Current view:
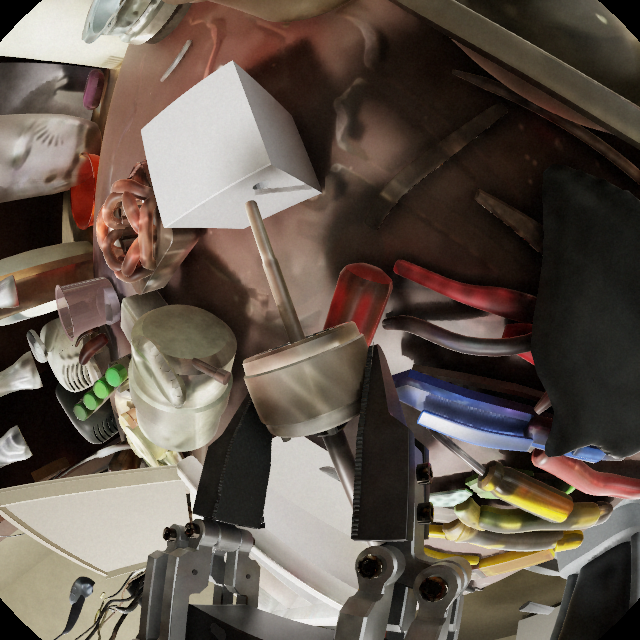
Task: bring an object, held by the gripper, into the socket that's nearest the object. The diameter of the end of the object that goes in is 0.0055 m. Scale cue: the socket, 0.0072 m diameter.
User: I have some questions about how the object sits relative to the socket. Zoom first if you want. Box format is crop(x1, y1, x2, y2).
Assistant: crop(160, 130, 310, 280)
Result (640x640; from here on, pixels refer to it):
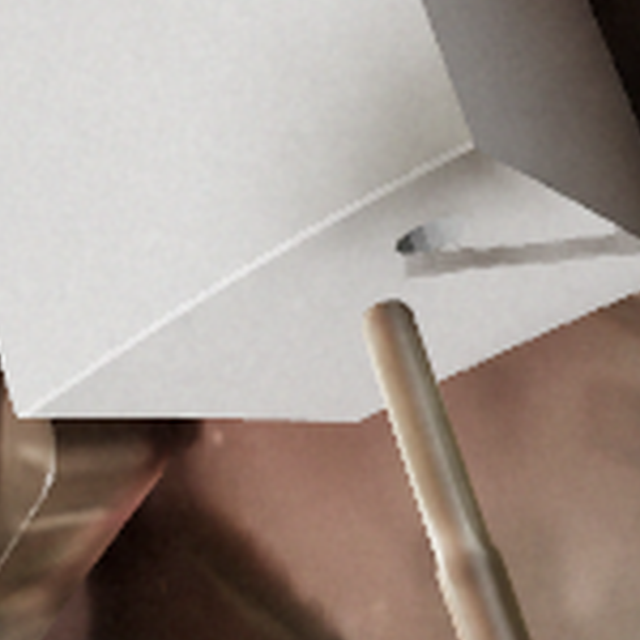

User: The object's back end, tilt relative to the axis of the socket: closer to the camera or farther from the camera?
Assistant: Closer

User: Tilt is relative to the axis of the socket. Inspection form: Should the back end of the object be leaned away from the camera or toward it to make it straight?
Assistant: The back end should be leaned 10.3° away from the camera.
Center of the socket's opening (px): [434, 235]
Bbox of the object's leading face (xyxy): [357, 296, 410, 325]
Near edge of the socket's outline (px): [431, 221]
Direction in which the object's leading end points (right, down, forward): [-0.34, -0.94, 0.02]
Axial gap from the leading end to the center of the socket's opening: 4.3 mm
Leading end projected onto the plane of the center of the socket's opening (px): [369, 268]
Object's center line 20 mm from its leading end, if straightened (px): [457, 518]
